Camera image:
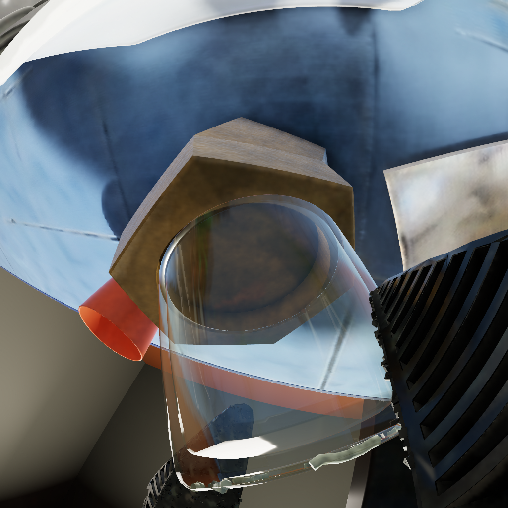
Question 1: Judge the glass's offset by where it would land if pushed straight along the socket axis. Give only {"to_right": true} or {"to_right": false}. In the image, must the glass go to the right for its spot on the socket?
{"to_right": false}
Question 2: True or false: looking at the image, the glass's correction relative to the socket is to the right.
False
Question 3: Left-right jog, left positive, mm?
4.0 mm
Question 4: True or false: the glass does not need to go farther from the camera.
False
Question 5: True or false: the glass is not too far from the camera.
True
